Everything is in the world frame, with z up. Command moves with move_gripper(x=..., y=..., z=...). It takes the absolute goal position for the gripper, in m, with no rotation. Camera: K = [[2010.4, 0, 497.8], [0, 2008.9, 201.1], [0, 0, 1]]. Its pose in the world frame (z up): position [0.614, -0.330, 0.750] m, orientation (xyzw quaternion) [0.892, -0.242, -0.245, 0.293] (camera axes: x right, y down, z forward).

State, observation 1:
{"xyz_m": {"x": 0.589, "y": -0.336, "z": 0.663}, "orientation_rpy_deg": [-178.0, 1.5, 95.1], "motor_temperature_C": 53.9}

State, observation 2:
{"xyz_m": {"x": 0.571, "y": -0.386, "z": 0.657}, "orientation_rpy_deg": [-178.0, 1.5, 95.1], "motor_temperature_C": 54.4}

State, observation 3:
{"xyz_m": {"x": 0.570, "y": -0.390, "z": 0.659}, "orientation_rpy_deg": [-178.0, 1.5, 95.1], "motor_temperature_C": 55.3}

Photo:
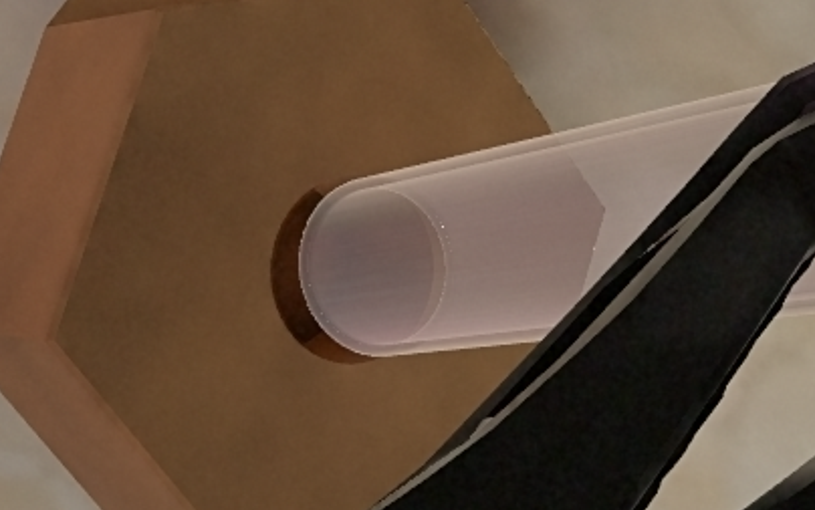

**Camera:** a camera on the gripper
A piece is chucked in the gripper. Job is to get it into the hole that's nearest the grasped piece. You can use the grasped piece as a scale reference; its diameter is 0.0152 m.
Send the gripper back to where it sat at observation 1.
move_gripper(x=0.589, y=-0.336, z=0.663)
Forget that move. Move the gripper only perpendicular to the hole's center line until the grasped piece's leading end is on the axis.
move_gripper(x=0.570, y=-0.390, z=0.660)
